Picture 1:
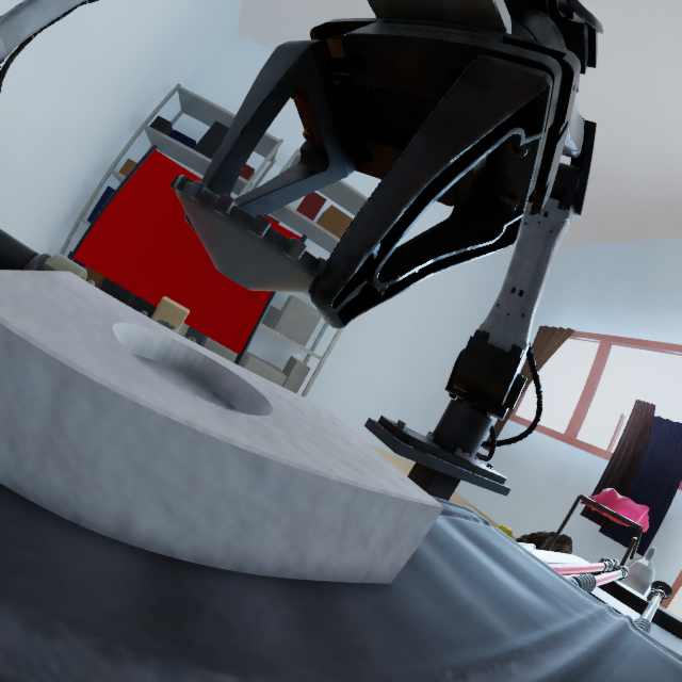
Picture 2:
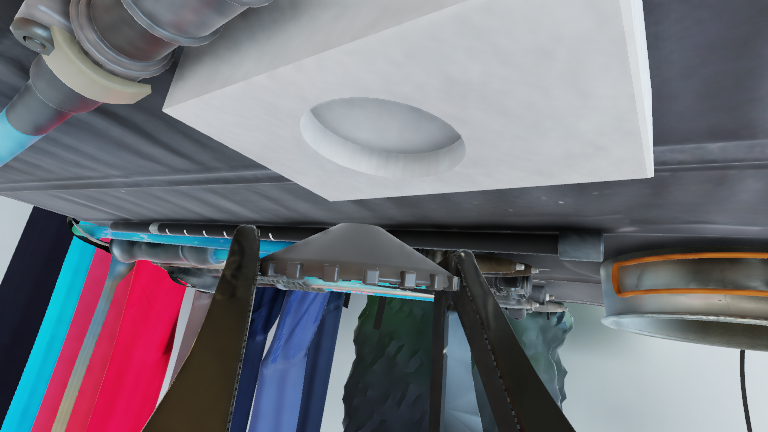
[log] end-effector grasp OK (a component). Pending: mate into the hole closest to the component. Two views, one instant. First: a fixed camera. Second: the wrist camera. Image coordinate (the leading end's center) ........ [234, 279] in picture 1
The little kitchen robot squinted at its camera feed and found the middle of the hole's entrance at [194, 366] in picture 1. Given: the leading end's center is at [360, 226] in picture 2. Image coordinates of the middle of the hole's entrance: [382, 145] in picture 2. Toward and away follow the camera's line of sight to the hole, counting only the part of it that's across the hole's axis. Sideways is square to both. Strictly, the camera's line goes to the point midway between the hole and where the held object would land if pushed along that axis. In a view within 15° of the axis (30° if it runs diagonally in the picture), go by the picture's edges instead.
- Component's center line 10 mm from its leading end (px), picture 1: [254, 246]
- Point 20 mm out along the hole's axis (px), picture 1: [230, 298]
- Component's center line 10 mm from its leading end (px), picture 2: [356, 263]
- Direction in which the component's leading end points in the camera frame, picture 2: [0.08, -0.98, 0.16]
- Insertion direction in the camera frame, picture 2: [0.16, -0.95, 0.28]
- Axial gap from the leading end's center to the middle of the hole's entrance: 2.47 cm
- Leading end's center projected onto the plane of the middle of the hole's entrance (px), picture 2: [375, 143]
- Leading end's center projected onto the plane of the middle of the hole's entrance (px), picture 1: [189, 362]

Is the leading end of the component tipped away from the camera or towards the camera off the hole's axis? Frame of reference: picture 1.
Away

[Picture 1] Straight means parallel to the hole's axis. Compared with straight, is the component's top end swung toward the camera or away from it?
The top end is swung toward the camera.

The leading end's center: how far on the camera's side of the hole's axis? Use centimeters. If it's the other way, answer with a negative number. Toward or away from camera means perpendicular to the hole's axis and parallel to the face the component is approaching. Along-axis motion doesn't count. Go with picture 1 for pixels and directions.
-0.11

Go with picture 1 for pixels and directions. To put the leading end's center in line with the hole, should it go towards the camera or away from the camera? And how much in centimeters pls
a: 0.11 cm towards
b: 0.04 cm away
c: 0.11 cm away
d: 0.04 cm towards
a

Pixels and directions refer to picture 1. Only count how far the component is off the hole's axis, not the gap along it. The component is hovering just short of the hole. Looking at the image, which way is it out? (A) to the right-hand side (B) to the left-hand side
B

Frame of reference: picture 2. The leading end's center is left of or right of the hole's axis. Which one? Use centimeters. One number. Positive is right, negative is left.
-0.20

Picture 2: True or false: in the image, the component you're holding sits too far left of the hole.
True
